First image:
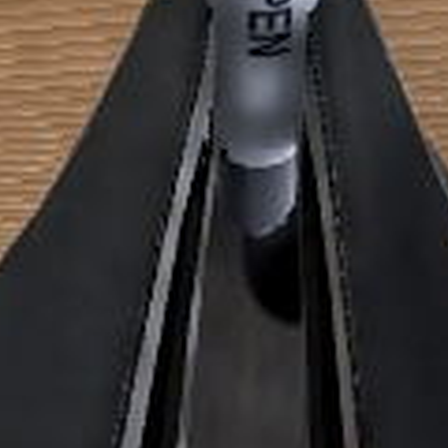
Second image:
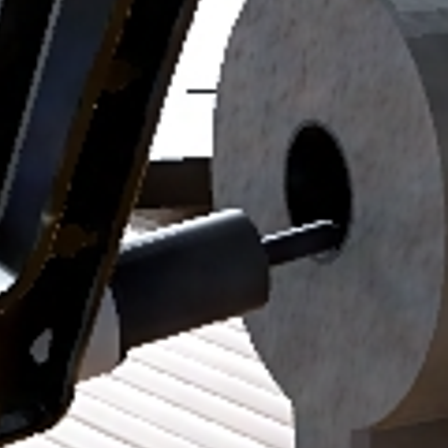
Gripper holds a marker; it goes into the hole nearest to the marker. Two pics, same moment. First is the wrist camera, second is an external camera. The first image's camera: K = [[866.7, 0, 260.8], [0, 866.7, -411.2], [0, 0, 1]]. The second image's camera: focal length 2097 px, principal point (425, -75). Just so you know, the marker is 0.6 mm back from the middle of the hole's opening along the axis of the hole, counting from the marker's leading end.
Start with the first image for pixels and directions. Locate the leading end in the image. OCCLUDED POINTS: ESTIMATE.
(255, 229)
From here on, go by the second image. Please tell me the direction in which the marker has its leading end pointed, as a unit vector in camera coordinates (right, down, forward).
[0.84, -0.19, 0.50]
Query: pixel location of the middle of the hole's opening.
(317, 191)
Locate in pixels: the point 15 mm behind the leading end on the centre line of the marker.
(190, 276)
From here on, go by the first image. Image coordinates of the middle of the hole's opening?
(296, 257)
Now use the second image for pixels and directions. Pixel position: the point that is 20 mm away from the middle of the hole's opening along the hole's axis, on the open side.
(120, 214)
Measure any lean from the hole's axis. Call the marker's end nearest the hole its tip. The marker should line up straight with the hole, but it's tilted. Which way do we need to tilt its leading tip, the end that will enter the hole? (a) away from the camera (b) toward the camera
a
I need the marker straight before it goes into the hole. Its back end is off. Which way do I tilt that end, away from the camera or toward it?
Toward the camera.
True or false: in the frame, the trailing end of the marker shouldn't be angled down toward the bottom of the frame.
True
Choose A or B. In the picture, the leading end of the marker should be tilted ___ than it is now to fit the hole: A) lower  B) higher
A
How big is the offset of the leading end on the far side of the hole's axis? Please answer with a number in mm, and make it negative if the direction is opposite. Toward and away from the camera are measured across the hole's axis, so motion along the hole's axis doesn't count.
-4.1
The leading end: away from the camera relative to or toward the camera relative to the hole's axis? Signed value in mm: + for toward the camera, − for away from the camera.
4.1
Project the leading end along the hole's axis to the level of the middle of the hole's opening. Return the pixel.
(343, 231)
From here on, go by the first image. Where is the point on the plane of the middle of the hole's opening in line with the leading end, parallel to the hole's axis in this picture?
(255, 230)
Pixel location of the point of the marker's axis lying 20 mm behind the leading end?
(259, 134)
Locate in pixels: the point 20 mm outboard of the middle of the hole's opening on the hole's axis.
(303, 195)
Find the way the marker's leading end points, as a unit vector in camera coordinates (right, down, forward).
[-0.03, 0.88, 0.47]
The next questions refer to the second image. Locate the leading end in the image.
(338, 232)
